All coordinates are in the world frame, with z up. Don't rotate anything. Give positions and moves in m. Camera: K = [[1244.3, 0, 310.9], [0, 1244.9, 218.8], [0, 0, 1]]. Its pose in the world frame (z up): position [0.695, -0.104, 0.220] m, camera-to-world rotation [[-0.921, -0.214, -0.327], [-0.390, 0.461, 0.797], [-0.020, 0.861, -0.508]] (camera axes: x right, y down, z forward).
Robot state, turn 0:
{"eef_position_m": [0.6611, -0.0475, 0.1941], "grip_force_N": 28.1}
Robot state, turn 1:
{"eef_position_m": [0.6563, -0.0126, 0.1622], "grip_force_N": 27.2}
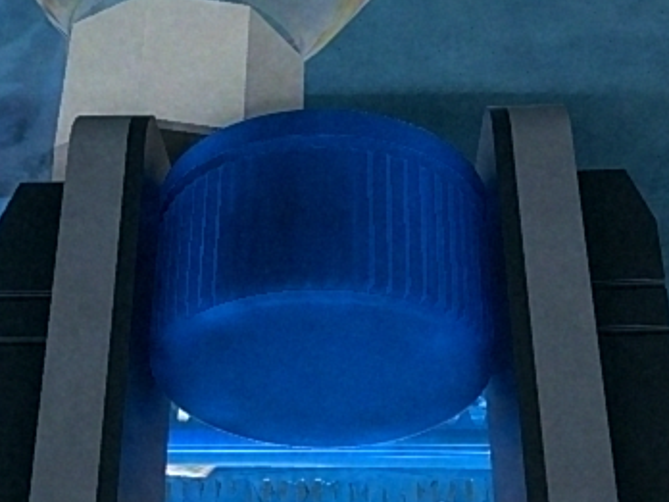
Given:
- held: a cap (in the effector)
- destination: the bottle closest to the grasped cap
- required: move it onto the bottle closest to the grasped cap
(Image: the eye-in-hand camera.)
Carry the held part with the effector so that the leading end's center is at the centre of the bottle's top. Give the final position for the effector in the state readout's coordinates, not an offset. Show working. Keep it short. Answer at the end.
Now at [0.6563, -0.0126, 0.1622]
Move by [0.0122, 0.0088, -0.0042]
x: 0.6563 + 0.0122 = 0.6685
y: -0.0126 + 0.0088 = -0.0038
z: 0.1622 - 0.0042 = 0.1580
Final answer: [0.6685, -0.0038, 0.1580]
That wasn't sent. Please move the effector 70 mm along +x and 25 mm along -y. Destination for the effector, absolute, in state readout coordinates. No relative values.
[0.7263, -0.0376, 0.1622]
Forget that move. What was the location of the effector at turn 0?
[0.6611, -0.0475, 0.1941]
